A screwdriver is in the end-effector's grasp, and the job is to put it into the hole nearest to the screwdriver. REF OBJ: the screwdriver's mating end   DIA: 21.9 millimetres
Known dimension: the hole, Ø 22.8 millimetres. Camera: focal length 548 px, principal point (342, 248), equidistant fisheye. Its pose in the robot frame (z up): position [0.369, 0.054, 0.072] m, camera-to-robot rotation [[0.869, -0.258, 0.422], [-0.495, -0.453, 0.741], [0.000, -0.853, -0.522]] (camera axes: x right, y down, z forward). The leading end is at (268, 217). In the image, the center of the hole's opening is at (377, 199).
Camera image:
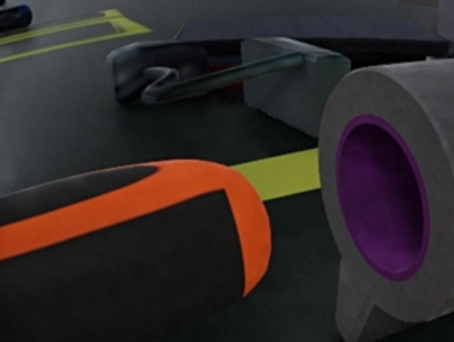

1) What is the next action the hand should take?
Move the screwdriver 1 mm down in the image and 1 mm away from the camera. Then guide it straight in.
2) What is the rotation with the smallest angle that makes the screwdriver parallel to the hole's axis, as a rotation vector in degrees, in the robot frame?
[0, 0, 0]
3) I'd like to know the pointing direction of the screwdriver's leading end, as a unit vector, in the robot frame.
[1.00, -0.01, 0.00]
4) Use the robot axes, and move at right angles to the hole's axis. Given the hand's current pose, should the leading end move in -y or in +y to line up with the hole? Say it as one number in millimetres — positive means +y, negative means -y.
0
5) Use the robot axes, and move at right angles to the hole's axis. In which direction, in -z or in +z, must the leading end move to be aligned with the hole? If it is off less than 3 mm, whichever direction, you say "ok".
ok
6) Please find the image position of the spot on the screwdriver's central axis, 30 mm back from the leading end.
(46, 278)
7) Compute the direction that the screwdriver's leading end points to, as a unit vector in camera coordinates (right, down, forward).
[0.87, -0.26, 0.42]
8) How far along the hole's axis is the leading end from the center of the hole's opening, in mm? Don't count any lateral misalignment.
17 mm
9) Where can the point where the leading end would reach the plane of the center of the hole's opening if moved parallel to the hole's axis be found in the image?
(378, 189)
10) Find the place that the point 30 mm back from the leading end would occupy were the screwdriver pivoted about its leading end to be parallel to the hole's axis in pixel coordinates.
(46, 278)
